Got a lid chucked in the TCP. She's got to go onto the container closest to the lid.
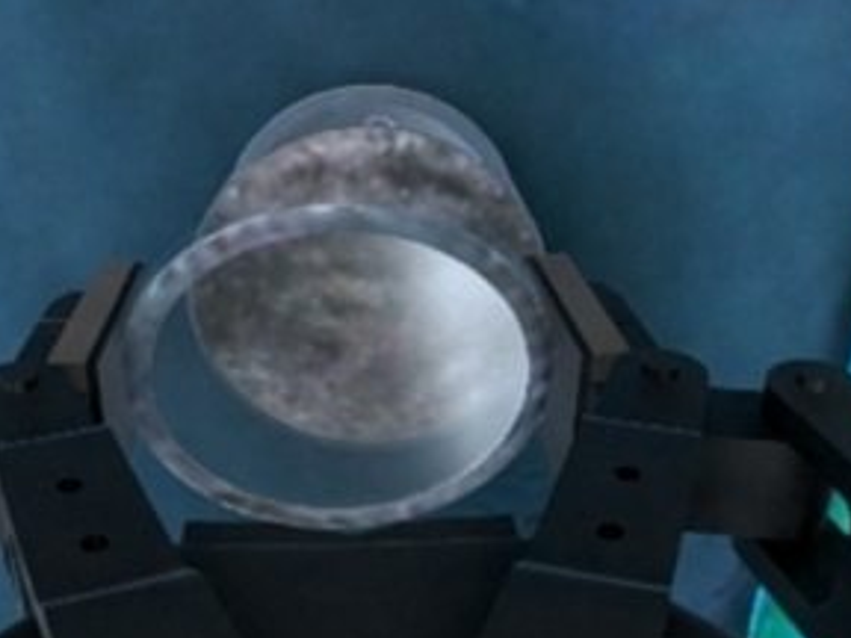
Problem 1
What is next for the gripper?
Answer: Tilt the lid's rear end 4 degrees left and 10 degrees towards the camera, pivoting on its leading end. Move the lid 3.8 mm right and 1.2 mm towards the camera. Then guide it straight on.

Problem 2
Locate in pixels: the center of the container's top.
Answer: x=367, y=297

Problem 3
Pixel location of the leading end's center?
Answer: x=337, y=362

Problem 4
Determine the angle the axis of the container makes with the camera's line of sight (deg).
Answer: 27 degrees

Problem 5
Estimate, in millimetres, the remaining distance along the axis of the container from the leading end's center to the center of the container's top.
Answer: 19.4 mm

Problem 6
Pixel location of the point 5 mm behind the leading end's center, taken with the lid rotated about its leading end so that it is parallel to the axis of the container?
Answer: x=335, y=380

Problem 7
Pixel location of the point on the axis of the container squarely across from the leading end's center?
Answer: x=364, y=357

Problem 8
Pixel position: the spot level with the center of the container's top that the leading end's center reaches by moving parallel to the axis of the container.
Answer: x=343, y=301
